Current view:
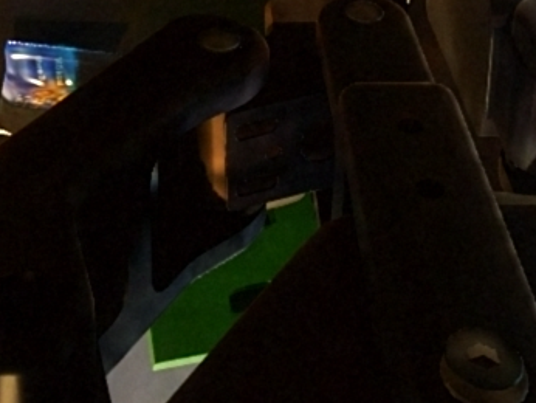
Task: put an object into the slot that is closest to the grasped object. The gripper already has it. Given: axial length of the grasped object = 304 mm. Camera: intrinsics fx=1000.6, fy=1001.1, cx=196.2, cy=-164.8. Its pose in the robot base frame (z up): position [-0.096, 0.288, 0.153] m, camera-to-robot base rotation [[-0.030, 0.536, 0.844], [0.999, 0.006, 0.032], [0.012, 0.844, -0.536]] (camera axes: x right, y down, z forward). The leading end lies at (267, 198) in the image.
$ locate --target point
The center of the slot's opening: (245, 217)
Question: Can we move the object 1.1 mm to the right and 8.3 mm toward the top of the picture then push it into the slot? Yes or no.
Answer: Yes. It's already straight, so go ahead.
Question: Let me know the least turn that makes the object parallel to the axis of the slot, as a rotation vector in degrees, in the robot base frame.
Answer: [0, 0, -1]
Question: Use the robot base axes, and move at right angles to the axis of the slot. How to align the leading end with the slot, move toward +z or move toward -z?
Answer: -z
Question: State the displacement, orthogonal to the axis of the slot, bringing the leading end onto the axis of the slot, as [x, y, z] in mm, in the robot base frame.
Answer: [0.1, 1.2, -8.3]
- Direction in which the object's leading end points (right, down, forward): [-0.06, 0.53, 0.84]
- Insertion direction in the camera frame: [-0.08, 0.54, 0.84]
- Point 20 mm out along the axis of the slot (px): (251, 206)
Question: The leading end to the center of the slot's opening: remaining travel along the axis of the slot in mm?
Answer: Hard to tell from nearly end-on: about 47 to 90 mm. A look from the side would help.
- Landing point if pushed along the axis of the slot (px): (242, 239)
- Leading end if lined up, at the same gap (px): (269, 172)
